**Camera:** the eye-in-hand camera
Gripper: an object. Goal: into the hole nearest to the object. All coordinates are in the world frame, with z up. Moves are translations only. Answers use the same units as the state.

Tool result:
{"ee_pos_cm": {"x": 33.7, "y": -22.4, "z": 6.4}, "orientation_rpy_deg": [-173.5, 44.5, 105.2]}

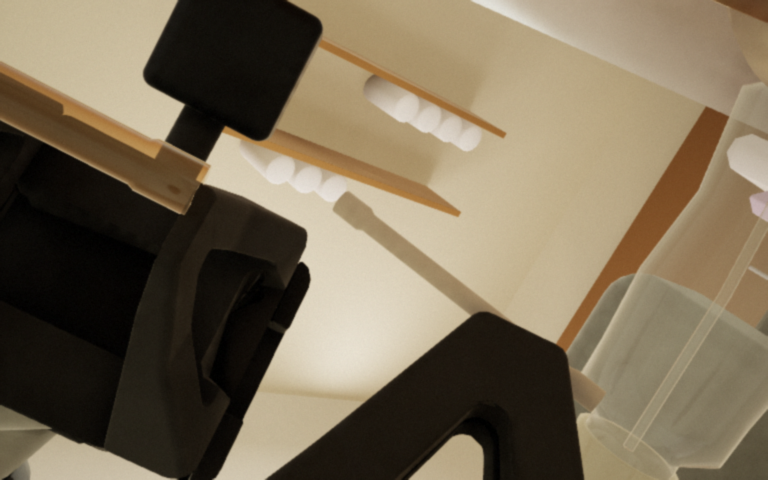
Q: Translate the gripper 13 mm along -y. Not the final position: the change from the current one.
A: {"x": 0.0, "y": -1.3, "z": 0.0}
